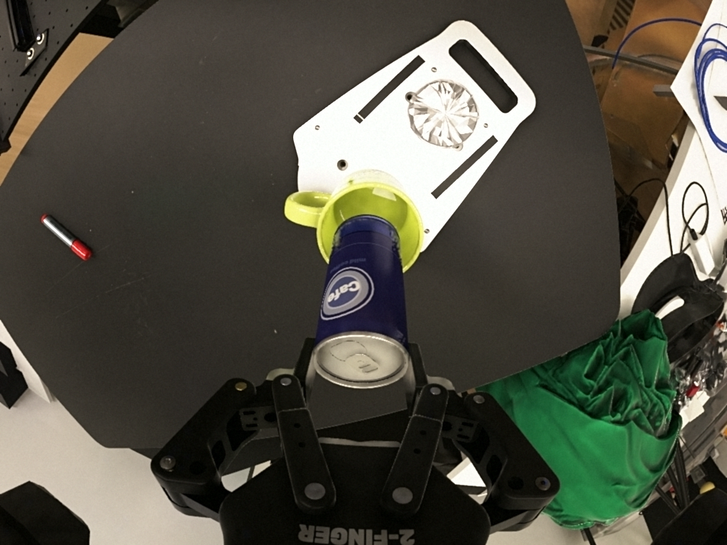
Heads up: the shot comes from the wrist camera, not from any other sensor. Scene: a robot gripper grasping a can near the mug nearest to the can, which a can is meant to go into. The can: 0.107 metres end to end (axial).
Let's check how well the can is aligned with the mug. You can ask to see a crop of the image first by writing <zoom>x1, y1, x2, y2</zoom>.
<zoom>260, 110, 590, 440</zoom>
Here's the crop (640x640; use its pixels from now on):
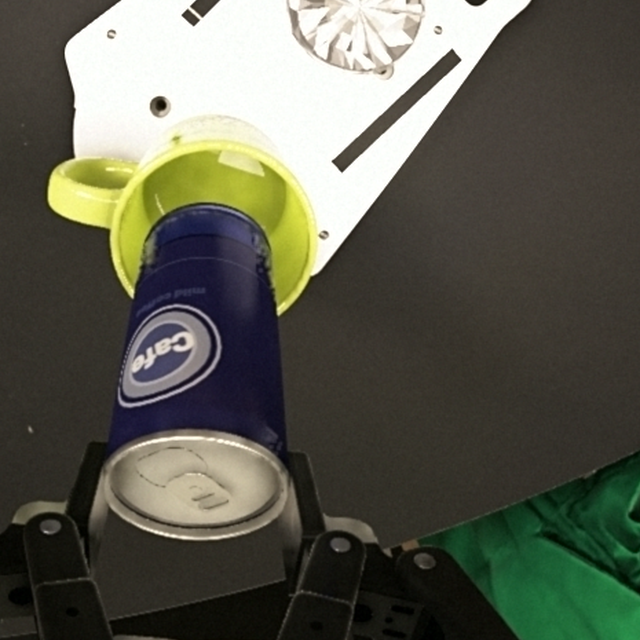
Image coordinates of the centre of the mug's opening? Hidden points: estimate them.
[214, 244]
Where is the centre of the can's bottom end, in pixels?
[206, 257]
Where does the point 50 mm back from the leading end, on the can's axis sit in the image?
[202, 347]
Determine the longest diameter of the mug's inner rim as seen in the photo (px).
192 px
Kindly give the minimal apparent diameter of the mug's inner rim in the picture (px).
180 px
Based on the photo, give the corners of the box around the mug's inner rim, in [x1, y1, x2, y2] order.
[118, 149, 310, 330]
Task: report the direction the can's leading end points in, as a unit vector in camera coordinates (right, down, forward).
[0.04, -0.66, 0.75]
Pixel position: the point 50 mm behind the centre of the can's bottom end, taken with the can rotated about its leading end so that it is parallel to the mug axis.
[205, 312]
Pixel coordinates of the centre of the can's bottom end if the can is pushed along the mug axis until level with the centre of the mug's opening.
[207, 244]
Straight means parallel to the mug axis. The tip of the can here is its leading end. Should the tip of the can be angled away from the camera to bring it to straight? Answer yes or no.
yes
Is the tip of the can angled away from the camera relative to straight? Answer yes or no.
no
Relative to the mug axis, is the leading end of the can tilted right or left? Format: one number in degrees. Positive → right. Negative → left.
1
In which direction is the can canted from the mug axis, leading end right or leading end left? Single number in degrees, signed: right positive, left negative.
1
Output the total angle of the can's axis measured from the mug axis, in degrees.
16°
